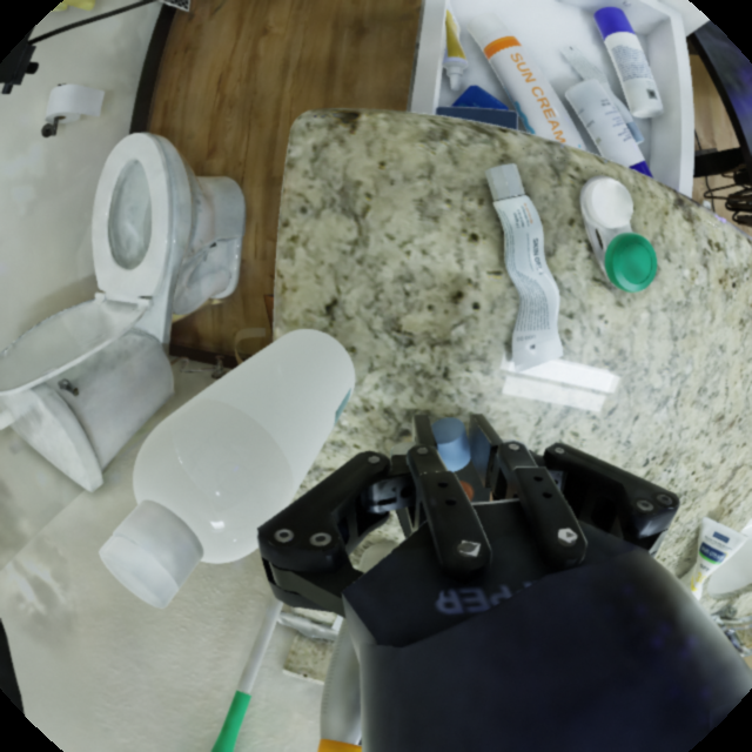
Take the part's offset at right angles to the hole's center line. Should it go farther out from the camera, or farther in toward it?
Farther in toward the camera, 10.3 mm.
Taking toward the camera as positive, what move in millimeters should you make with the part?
10.3 mm
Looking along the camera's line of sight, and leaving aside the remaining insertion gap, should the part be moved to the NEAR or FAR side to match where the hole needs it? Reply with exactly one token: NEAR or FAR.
NEAR
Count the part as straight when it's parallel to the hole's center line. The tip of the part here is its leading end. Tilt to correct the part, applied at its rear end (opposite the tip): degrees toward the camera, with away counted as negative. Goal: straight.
-8.9°
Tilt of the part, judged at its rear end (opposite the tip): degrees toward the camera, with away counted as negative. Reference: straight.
8.9°
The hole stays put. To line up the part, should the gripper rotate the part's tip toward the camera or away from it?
Rotate the tip 8.9° toward the camera.
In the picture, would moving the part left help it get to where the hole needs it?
Yes
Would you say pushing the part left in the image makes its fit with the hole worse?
No
